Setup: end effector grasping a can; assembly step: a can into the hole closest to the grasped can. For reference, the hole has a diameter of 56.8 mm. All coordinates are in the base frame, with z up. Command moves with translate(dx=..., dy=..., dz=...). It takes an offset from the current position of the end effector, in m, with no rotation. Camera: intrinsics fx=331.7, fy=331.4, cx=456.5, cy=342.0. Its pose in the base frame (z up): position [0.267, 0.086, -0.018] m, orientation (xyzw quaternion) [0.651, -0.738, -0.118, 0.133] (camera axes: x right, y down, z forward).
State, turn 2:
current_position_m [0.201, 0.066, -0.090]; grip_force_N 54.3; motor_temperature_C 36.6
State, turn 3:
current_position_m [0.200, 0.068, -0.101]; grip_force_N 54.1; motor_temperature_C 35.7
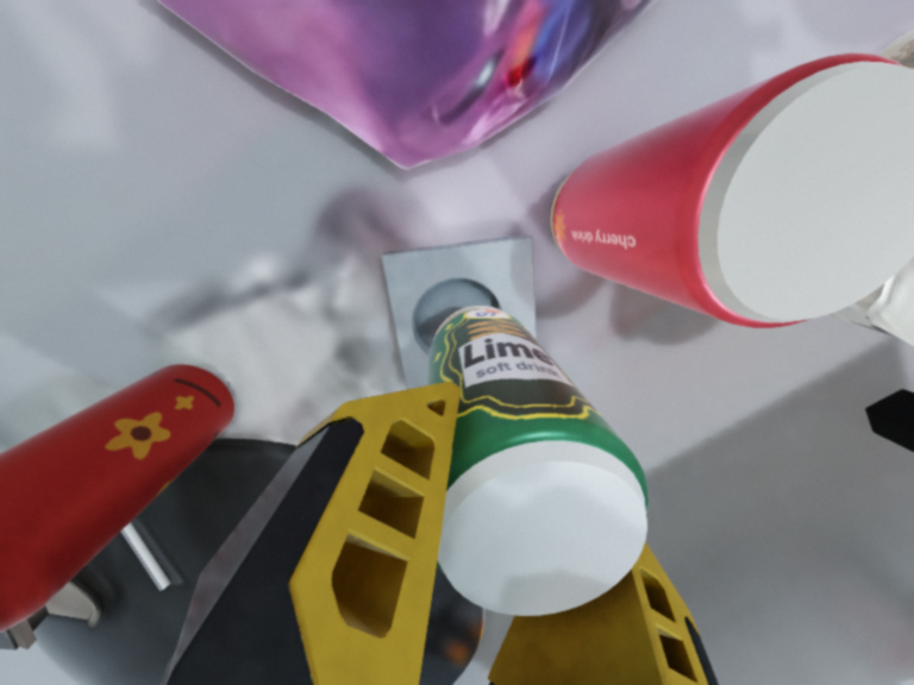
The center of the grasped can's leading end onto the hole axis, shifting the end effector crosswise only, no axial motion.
translate(dx=0.010, dy=0.010, dz=0.000)
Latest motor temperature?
35.7 C
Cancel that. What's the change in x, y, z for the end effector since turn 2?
[-0.001, 0.002, -0.011]
